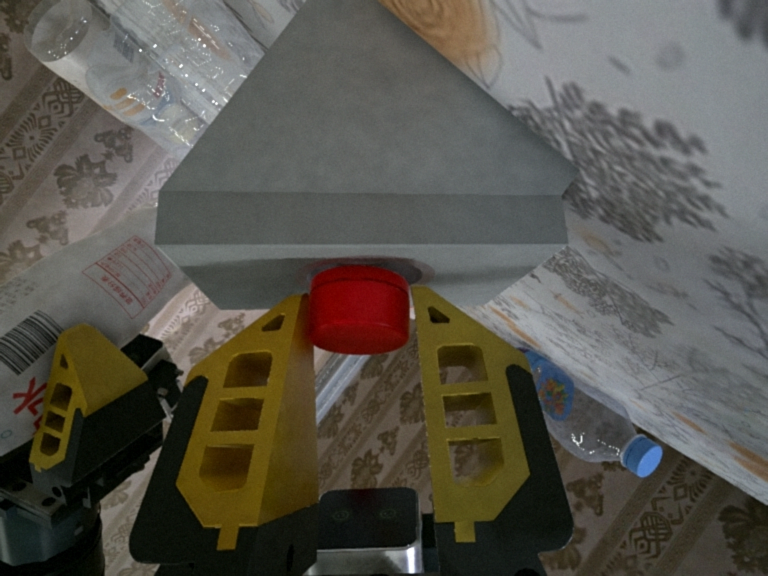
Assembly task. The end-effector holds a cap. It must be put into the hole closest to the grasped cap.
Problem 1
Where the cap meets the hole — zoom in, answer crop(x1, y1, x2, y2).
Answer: crop(210, 170, 460, 420)
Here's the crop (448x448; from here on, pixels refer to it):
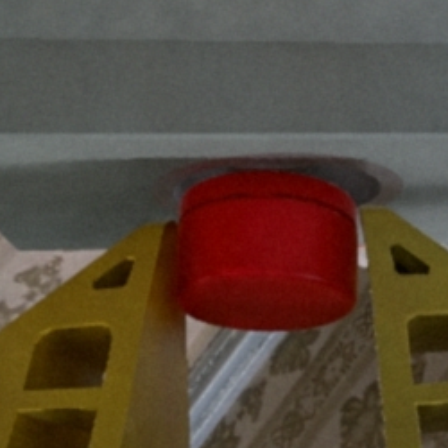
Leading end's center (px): (267, 210)
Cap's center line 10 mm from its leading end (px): (266, 267)

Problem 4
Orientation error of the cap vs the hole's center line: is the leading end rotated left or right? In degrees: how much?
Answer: 3 degrees right

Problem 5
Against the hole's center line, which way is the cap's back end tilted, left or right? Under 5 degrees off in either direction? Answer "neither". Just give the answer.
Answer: neither
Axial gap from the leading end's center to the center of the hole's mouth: 2.8 mm
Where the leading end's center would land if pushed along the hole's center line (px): (267, 195)

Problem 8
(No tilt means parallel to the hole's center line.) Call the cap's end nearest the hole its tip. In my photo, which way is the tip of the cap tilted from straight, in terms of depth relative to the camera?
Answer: Away from the camera
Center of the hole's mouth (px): (276, 194)
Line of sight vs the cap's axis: 65 degrees
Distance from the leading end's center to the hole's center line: 1.6 mm
